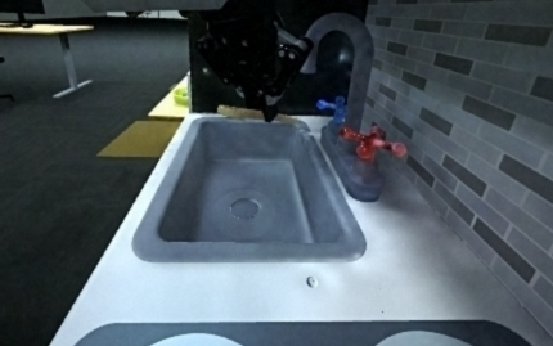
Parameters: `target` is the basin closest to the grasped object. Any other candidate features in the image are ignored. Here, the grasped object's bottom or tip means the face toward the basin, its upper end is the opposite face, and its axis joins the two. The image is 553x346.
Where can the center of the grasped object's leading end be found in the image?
(265, 118)
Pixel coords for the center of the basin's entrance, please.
(250, 160)
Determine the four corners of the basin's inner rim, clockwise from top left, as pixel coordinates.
(201, 120), (298, 122), (350, 243), (148, 243)
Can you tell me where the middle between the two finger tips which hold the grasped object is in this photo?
(264, 115)
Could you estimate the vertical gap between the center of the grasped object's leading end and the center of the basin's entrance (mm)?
46.8 mm
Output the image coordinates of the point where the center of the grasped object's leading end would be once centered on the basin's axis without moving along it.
(251, 125)
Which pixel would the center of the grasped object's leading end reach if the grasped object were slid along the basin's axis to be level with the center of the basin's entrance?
(263, 152)
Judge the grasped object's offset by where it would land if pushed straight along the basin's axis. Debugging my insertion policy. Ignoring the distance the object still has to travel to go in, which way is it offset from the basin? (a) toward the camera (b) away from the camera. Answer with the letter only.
b
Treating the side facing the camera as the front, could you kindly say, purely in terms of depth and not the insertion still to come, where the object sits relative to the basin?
Behind it
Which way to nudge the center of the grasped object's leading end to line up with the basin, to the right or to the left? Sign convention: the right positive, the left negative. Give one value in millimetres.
-15.8
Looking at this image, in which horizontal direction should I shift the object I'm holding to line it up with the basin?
To the left.
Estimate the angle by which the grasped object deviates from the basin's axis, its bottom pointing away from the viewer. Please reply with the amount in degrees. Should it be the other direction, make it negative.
-18
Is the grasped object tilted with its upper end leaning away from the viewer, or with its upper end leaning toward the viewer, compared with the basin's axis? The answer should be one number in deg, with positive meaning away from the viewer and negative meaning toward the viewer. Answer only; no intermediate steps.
18
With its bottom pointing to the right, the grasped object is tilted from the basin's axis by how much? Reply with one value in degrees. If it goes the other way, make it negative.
-11
